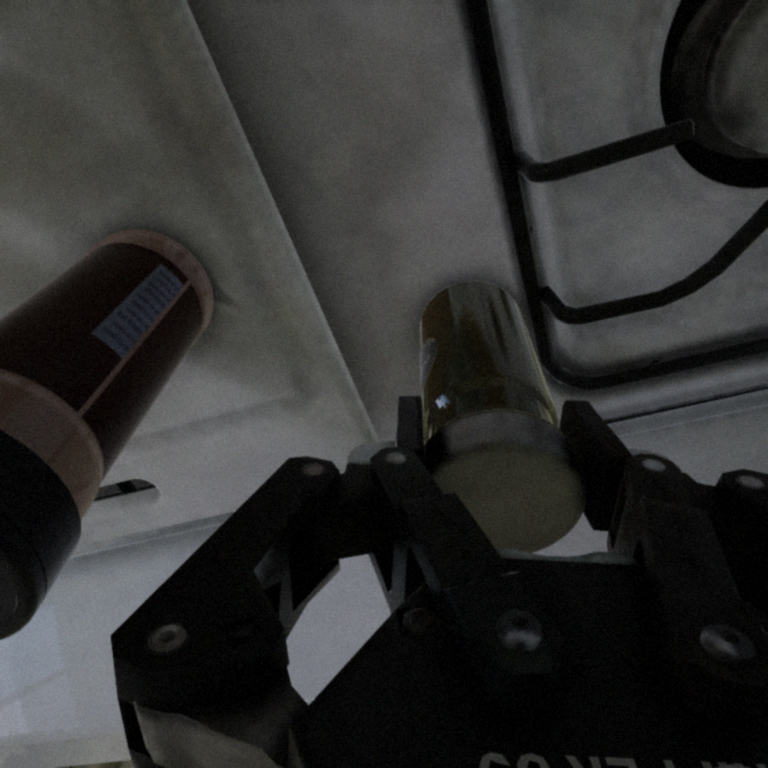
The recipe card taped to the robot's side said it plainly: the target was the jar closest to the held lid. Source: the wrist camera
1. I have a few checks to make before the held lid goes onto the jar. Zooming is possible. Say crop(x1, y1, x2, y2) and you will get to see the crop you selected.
crop(380, 290, 660, 570)
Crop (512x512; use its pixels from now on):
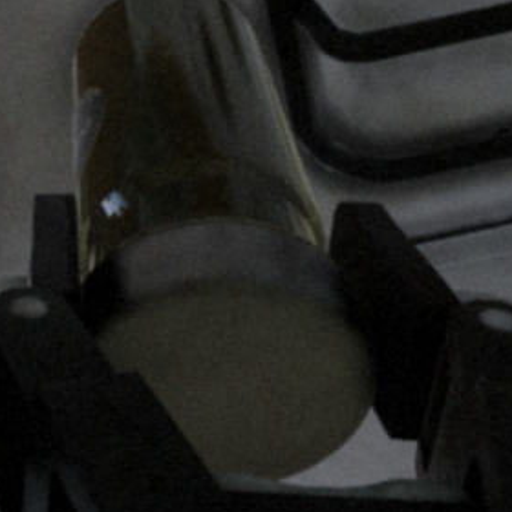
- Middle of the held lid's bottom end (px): [210, 331]
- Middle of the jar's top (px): [208, 304]
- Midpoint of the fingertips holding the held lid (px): [196, 244]
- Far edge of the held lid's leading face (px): [227, 428]
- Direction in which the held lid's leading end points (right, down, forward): [0.06, -0.56, 0.83]
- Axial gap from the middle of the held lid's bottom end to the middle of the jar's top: 11.1 mm
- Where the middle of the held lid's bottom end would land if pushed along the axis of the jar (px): [202, 285]

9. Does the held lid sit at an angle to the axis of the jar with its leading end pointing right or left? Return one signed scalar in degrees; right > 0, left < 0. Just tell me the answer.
0

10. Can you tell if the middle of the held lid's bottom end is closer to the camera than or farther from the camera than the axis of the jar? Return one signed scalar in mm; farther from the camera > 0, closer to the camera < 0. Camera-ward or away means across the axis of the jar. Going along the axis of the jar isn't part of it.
-4.6

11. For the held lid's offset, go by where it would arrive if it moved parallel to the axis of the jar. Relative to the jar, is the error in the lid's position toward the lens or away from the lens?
Toward the lens
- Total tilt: 1 deg
